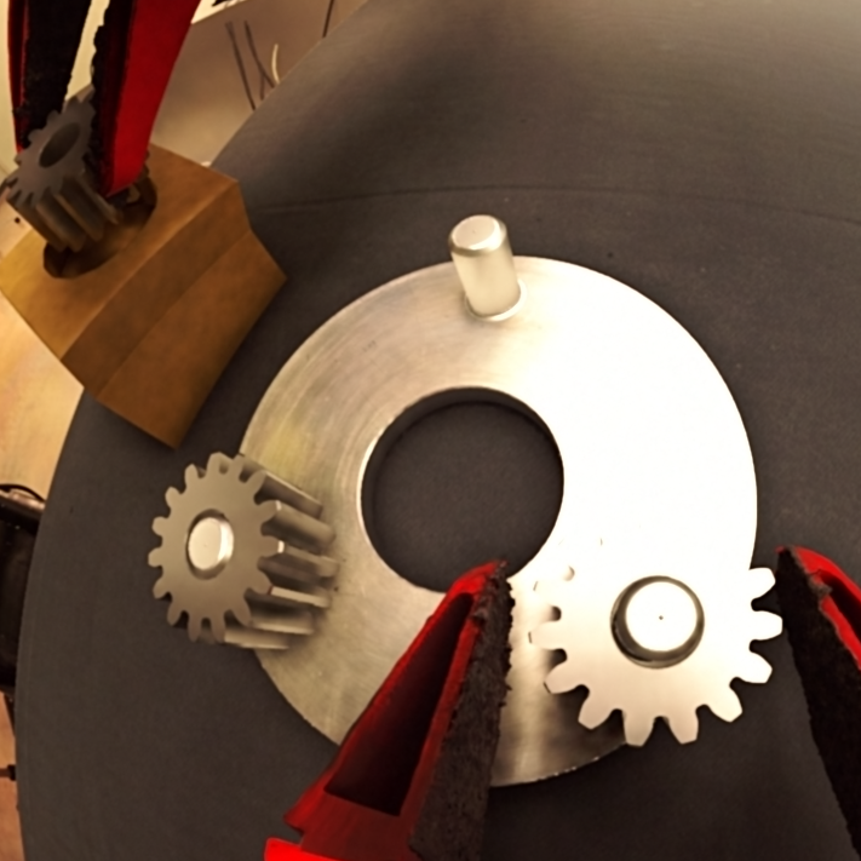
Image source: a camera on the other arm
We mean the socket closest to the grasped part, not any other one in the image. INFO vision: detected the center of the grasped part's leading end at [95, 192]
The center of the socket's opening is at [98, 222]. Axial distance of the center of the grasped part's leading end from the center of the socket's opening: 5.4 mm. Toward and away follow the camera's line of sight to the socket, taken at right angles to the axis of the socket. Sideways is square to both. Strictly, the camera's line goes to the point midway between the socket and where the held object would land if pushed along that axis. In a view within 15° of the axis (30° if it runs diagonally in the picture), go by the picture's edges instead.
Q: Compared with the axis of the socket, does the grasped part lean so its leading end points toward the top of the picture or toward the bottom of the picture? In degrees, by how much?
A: Up, 10.0°
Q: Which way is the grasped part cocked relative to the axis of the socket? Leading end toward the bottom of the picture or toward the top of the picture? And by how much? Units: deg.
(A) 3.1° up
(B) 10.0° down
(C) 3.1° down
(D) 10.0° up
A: D
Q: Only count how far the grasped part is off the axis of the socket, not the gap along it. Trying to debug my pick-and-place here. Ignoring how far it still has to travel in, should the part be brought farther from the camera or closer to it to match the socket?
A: Closer
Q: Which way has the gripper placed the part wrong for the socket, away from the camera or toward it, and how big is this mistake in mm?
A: Away from the camera, 8 mm.
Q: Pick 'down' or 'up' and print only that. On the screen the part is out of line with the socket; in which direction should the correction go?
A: down
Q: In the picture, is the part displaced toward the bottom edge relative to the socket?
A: No
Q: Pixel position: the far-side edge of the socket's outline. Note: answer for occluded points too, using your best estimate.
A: [85, 194]
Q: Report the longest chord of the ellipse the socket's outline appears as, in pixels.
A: 139 px
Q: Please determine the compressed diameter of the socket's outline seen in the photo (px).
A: 66 px
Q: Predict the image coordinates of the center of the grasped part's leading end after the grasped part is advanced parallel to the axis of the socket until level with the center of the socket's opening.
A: [101, 205]
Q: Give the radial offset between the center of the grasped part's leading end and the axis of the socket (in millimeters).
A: 9 mm
